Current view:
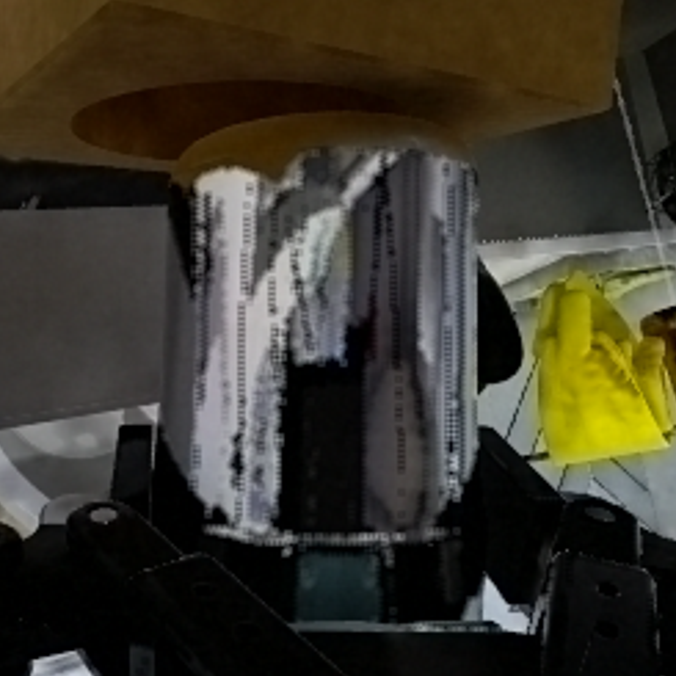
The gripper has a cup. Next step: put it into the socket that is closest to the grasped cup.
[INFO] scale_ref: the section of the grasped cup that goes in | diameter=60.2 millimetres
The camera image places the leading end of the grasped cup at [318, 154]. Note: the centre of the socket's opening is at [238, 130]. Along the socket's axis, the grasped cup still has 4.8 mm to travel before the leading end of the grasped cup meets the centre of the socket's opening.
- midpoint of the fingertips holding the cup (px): [295, 453]
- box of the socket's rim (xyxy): [70, 80, 411, 163]
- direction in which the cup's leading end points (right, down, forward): [0.00, -0.99, -0.13]
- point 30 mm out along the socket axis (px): [236, 289]
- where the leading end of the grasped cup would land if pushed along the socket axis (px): [319, 127]
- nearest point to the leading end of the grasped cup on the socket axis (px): [237, 157]
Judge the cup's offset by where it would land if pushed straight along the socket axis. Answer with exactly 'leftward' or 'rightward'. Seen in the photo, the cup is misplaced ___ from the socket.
rightward
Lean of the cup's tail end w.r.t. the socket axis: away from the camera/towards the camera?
towards
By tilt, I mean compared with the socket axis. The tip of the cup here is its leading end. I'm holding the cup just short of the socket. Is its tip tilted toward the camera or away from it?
Away from the camera.
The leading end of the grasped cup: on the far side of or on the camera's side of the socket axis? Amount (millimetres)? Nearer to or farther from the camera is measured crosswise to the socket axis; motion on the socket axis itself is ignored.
Hard to tell from this view: somewhere between 8.0 mm to the camera's side and 2.0 mm to the far side. I'd look again from closer, or from another side.
